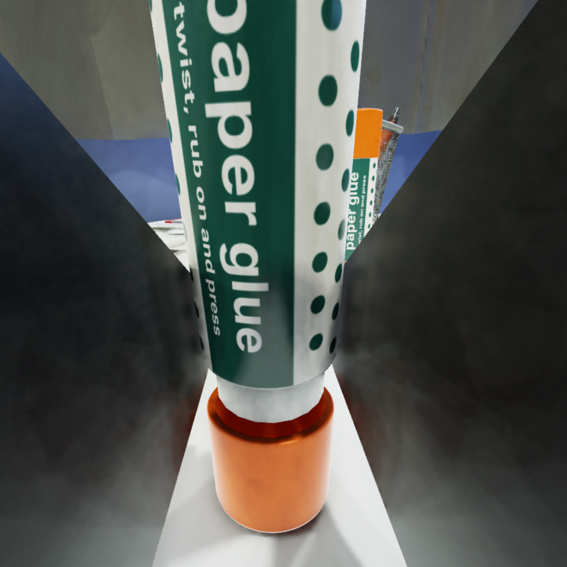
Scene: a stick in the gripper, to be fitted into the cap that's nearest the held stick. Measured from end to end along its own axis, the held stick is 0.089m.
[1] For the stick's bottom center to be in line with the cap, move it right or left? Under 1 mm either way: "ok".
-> ok

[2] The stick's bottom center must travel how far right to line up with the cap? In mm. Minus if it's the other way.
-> -0.2

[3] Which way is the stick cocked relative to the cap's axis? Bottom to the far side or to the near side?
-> Far side

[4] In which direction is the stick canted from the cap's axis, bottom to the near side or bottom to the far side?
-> Far side

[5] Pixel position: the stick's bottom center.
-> [270, 382]

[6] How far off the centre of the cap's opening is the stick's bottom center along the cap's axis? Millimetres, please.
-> 4.6 mm

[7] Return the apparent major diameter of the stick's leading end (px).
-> 106 px

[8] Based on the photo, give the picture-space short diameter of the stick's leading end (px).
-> 70 px

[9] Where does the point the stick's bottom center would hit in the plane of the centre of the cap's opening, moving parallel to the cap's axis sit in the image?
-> [270, 400]

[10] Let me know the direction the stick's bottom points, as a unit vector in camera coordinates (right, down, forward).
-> [0.04, 0.86, 0.50]

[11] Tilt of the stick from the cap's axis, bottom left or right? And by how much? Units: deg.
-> Right, 0.4 deg

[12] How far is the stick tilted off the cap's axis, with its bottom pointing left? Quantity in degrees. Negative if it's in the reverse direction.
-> -0.4

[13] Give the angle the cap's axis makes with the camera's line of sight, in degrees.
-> 54.3 deg

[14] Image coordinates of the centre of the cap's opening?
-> [269, 399]

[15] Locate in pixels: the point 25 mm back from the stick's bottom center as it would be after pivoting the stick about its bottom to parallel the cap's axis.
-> [267, 273]

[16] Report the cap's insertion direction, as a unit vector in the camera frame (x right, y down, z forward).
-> [0.03, 0.92, 0.39]
